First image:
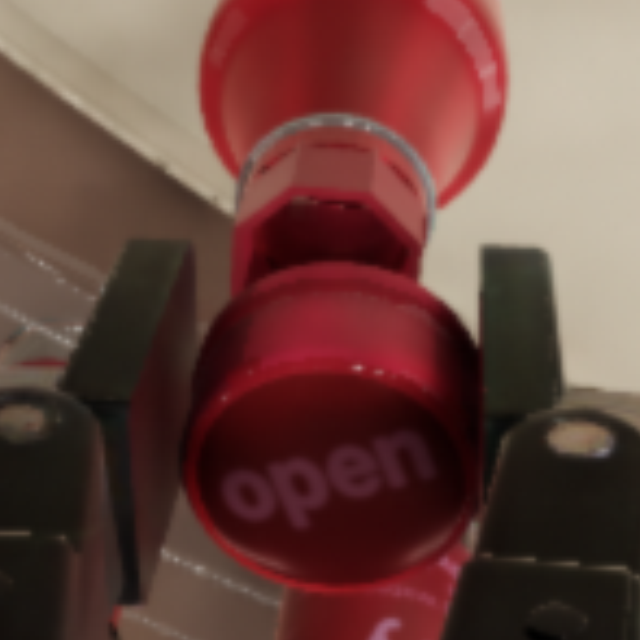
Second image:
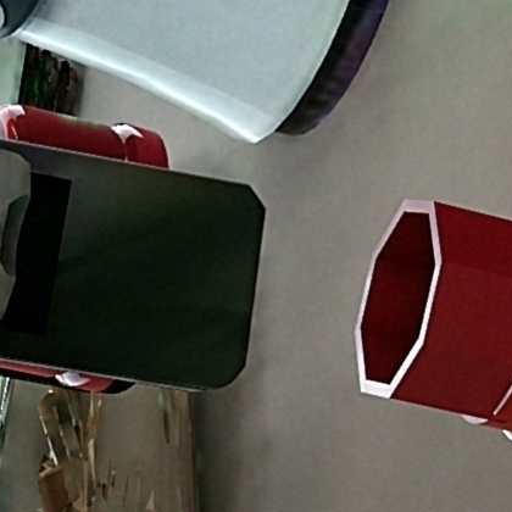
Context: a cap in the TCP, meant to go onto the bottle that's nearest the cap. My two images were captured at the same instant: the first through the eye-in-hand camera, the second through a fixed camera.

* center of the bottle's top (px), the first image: [325, 272]
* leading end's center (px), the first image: [340, 389]
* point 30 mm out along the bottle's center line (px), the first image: [306, 404]
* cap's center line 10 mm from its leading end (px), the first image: [334, 441]
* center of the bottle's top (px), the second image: [397, 297]
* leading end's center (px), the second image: [123, 260]
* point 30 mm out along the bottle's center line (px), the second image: [145, 238]
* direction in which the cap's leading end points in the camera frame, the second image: [0.90, 0.22, 0.39]
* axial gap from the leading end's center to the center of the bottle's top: 30.9 mm
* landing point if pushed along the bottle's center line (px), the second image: [381, 320]
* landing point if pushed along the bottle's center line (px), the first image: [354, 254]

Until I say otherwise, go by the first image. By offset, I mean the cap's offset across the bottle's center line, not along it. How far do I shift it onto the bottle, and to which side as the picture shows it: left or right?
3.2 mm to the left

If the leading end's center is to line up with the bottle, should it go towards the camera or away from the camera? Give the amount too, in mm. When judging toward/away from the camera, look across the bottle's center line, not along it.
3.0 mm away

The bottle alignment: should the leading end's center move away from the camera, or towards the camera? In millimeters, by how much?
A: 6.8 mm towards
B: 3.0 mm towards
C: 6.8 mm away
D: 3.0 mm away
D

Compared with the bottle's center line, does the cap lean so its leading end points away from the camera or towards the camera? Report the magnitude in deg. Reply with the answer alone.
1.0 degrees away

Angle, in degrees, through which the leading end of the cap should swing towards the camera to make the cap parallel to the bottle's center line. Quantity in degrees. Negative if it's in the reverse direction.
1.0

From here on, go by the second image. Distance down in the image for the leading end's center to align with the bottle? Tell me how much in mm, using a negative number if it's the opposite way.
-2.9

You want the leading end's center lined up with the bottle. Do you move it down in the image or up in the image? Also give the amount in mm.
2.9 mm up
